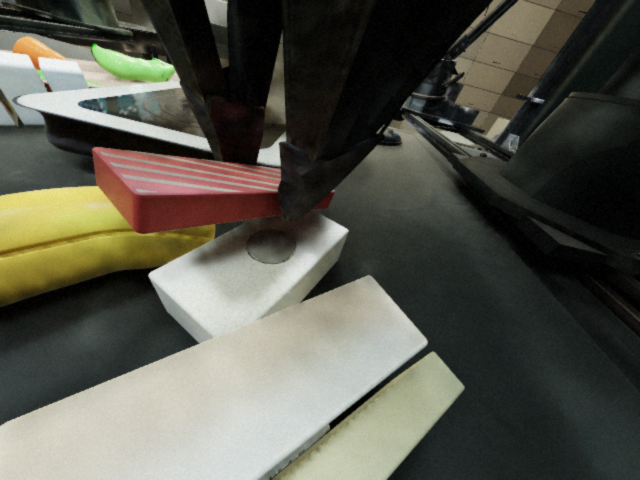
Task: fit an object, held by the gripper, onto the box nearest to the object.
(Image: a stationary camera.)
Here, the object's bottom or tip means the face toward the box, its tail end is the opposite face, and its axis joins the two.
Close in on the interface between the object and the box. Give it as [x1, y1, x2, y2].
[50, 80, 400, 430]
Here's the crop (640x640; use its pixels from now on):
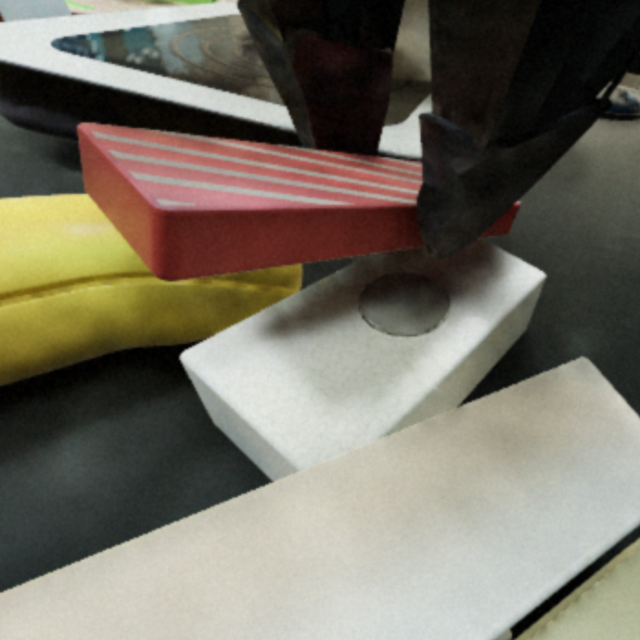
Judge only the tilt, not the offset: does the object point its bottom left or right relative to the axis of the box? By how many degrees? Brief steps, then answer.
Bottom at (367, 220)
10 mm back along its center line: (378, 172)
If it were straight, that would be at (366, 173)
The difference has a component of 11.3 px right
At about 5.59 px/mm, that's 11.3 / 5.59 = 2.0 mm
Its tail end leans asin(2.0 / 10) = 12° that way, so its bottom points left
So: left, 12°
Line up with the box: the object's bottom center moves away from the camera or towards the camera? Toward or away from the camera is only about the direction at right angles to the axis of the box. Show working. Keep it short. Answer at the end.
Bottom at (367, 220), box at (405, 300)
Gap along the axis ≈ 12.5 mm
Pushed straight on, it lands at (368, 268)
Its miss has a component of 31.1 px away from the camera
Scale that way ≈ 3.03 px/mm
Offset = 31.1 / 3.03 = 10.3 mm
So: towards
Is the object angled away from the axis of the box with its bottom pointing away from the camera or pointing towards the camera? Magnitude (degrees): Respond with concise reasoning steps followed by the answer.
If it were straight, the object would be seen about 58° from end-on
It's seen about 68° from end-on
Its tail end leans 68 - 58 = 10° away from the camera, so its bottom points towards the camera
So: towards, 10°
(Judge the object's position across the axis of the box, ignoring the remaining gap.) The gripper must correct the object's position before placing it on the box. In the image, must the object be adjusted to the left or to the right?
To the right
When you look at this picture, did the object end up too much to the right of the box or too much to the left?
left
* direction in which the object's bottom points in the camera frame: [-0.36, 0.83, 0.44]
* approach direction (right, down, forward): [-0.20, 0.74, 0.64]
